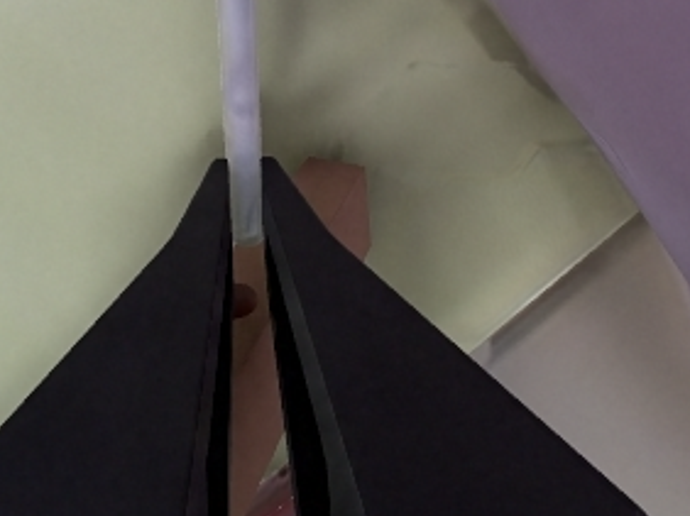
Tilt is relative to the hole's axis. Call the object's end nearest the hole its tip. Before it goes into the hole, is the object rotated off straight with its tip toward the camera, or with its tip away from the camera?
It's rotated with its tip away from the camera.
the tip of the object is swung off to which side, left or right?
left
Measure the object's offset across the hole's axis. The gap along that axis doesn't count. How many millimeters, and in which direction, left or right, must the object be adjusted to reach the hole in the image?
5 mm, left
